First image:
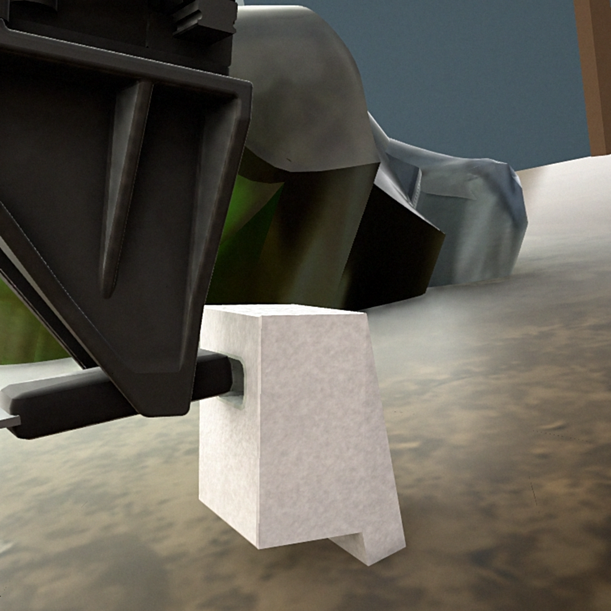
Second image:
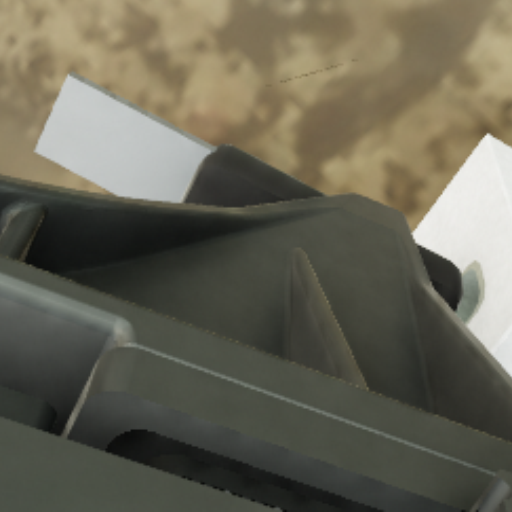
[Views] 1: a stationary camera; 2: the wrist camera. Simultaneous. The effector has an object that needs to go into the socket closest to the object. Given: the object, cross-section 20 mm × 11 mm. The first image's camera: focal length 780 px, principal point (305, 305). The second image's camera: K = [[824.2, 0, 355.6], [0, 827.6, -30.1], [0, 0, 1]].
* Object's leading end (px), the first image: (220, 368)
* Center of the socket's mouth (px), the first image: (229, 379)
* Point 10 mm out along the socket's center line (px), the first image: (193, 381)
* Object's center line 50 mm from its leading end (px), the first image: (31, 408)
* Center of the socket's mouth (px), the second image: (447, 319)
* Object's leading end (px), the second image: (445, 320)
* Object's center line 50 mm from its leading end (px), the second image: (217, 198)
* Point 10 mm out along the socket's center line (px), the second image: (405, 296)
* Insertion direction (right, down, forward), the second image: [0.84, 0.52, 0.15]
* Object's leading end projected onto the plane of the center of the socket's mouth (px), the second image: (453, 324)
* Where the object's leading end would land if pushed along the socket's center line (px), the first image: (227, 368)
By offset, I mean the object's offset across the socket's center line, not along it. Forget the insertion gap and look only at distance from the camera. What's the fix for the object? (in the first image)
Move it toward the camera.
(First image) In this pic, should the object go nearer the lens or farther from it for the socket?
Nearer
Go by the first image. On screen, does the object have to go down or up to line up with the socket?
Down
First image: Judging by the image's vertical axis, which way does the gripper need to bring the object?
Down
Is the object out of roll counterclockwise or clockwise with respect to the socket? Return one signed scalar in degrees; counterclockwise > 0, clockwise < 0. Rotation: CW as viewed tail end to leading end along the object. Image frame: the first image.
-0.6
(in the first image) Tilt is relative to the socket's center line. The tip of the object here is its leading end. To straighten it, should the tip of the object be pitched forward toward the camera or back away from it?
The tip should be pitched forward toward the camera.
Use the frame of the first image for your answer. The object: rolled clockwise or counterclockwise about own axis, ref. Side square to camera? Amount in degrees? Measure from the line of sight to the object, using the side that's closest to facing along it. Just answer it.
Clockwise, 12.4 degrees
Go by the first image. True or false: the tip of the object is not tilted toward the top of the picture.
False
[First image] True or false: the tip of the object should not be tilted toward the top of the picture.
True
